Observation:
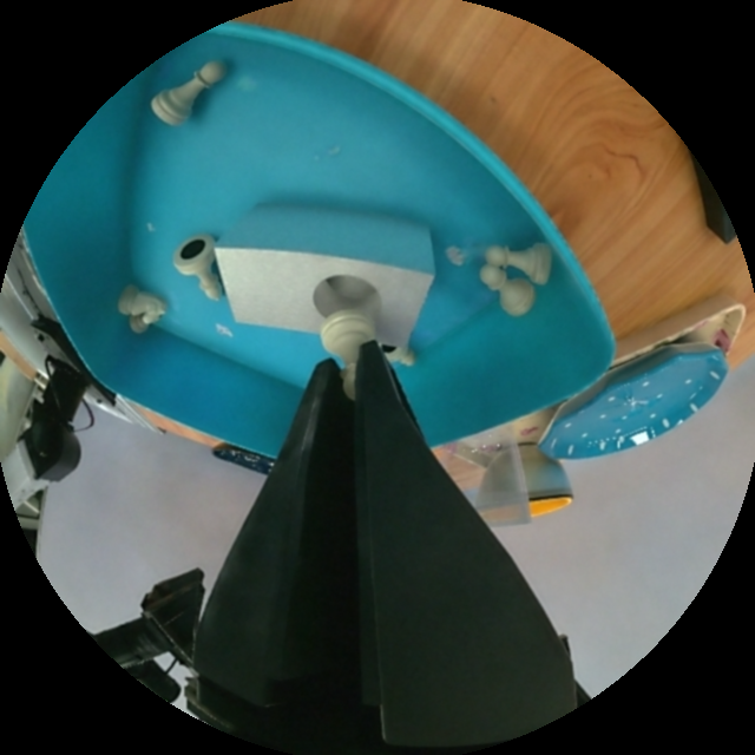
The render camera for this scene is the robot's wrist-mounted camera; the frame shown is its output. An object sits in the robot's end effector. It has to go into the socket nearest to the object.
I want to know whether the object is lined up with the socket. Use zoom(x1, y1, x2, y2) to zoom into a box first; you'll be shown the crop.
zoom(250, 250, 410, 410)
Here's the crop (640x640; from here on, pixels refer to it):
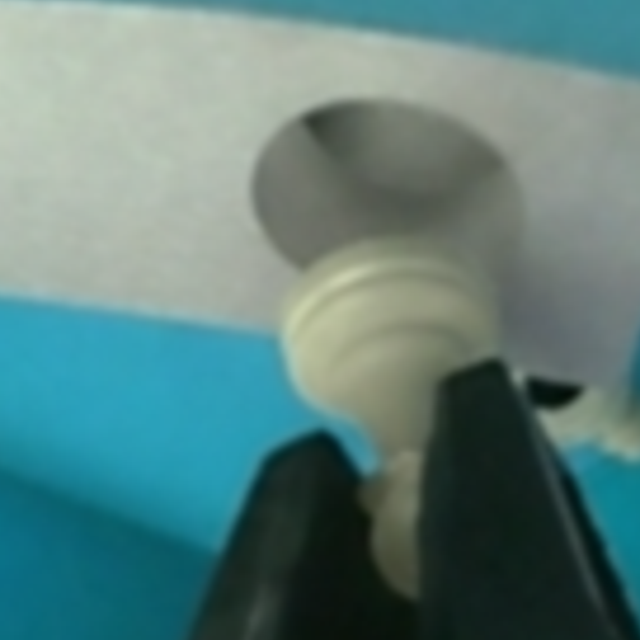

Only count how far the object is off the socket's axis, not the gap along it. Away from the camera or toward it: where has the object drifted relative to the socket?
Away from it

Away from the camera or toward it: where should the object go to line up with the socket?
Toward it

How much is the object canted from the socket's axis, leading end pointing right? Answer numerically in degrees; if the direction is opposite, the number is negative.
-18

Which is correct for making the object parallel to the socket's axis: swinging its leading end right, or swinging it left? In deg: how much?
18 deg right

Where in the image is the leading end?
[386, 310]

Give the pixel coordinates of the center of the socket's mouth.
[386, 210]

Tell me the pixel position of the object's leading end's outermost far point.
[371, 378]

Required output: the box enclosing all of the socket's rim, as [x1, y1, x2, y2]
[251, 97, 525, 304]

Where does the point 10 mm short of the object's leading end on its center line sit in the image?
[408, 414]

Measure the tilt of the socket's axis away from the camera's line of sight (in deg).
43

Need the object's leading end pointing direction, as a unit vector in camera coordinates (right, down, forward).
[-0.22, -0.84, 0.50]

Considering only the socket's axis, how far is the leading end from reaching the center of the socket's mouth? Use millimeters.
5.6 mm

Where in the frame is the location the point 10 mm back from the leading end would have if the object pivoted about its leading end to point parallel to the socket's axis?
[364, 414]

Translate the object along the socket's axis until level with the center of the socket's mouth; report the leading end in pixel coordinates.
[397, 259]
